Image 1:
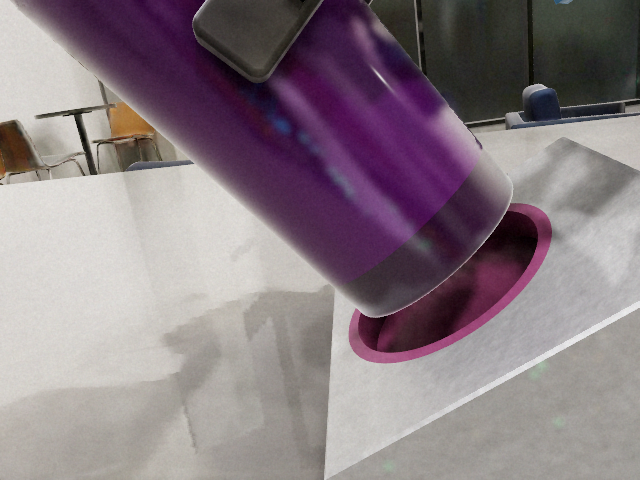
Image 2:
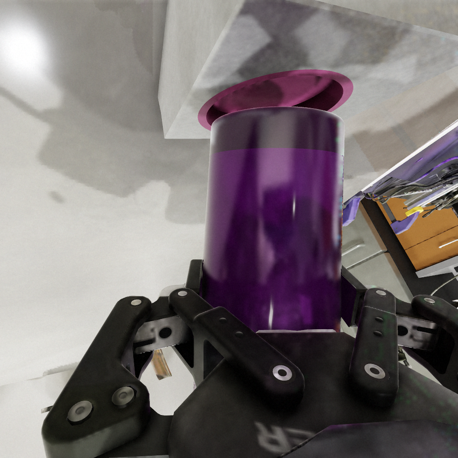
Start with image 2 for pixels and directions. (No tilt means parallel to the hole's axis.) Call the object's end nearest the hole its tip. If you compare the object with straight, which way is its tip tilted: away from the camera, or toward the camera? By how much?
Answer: Toward the camera, 3 degrees

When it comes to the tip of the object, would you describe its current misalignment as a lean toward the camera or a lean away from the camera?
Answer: Toward

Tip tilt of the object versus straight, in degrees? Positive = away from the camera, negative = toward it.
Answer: -3°

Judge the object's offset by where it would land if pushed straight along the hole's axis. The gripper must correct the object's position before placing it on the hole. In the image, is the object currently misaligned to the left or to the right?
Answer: To the right

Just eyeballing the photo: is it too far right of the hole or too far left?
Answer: It's too far right.

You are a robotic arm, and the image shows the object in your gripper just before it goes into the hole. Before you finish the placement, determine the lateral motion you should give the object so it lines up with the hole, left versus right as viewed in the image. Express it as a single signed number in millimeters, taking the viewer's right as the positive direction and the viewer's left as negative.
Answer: -1.0 mm

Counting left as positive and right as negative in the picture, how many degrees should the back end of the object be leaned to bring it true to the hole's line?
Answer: -9°

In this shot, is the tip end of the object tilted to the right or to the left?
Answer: It's tilted to the right.

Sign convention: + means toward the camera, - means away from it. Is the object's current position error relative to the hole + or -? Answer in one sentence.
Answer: The error is +.
